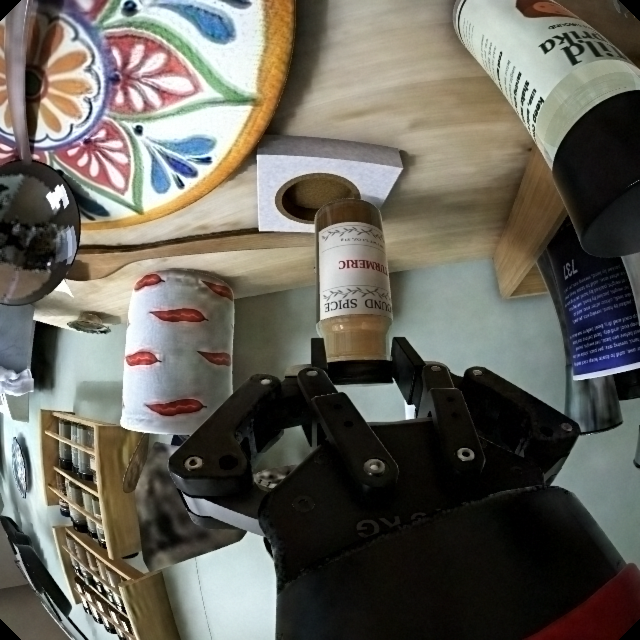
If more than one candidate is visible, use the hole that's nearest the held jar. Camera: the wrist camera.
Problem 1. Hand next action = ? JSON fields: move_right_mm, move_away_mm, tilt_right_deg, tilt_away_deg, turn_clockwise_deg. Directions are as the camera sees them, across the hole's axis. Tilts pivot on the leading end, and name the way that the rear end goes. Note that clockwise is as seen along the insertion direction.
{"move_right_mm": -19.2, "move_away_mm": -14.2, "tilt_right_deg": 1, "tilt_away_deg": 0, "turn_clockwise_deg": 0}
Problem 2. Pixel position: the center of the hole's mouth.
(317, 201)
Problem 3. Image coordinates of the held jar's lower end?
(347, 216)
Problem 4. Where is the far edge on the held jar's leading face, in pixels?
(347, 233)
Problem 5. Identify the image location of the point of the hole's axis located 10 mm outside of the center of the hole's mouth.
(318, 213)
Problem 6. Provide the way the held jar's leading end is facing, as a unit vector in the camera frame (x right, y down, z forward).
[-0.02, -0.97, 0.26]
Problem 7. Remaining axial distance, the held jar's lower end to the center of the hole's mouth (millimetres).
4.2 mm
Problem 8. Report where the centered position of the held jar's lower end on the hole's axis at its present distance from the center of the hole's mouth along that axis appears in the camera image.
(318, 206)
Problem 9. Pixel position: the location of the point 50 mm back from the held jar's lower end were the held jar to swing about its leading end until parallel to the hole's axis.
(354, 283)
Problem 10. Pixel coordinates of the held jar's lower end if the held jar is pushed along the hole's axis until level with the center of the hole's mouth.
(347, 211)
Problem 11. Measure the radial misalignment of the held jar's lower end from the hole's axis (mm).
23.9 mm
